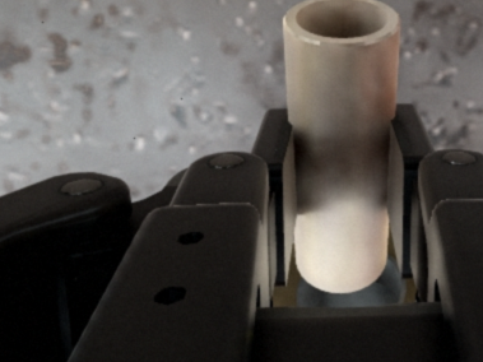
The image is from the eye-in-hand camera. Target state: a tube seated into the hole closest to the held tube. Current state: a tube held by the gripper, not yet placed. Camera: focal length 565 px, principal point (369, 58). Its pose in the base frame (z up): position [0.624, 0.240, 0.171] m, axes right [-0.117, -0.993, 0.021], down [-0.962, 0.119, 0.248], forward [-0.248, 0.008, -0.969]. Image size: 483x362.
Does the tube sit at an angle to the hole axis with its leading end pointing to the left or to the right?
Left

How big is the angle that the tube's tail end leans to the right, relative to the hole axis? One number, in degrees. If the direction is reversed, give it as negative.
8

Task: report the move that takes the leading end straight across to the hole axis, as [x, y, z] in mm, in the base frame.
[0.0, -0.9, -0.1]

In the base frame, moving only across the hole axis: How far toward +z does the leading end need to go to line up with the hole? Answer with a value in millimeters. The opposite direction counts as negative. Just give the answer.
0

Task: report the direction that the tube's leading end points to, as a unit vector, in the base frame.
[-0.96, 0.13, -0.26]

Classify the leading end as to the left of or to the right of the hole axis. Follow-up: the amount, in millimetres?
Left, 1 mm

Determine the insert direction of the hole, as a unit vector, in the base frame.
[-0.96, 0.00, -0.27]

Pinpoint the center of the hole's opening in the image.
(351, 288)

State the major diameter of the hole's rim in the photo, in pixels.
101 px

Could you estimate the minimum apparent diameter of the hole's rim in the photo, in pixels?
84 px

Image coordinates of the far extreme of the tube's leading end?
(335, 222)

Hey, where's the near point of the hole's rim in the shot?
(359, 333)

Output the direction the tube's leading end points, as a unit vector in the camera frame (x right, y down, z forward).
[-0.03, 0.87, 0.49]

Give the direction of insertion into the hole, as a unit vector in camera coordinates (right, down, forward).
[0.11, 0.86, 0.50]

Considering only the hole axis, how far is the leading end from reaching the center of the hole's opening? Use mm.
12 mm

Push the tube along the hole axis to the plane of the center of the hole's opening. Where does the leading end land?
(347, 288)

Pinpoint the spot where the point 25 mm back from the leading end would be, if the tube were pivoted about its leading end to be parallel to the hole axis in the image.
(326, 178)
